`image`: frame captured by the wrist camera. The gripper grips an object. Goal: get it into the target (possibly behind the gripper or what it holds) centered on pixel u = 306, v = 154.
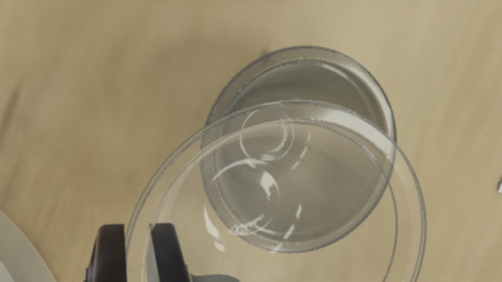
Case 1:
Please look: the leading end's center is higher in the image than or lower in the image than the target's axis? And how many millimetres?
17 mm lower

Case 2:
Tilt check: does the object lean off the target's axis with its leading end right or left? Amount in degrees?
0.2 degrees right

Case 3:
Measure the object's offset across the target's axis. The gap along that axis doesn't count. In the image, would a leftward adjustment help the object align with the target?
No

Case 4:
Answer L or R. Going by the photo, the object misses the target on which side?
L
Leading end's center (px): (244,200)
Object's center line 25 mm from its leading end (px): (262,223)
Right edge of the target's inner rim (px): (387,149)
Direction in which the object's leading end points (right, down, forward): [-0.28, -0.20, 0.94]
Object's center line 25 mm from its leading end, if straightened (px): (262,222)
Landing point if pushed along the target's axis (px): (240,196)
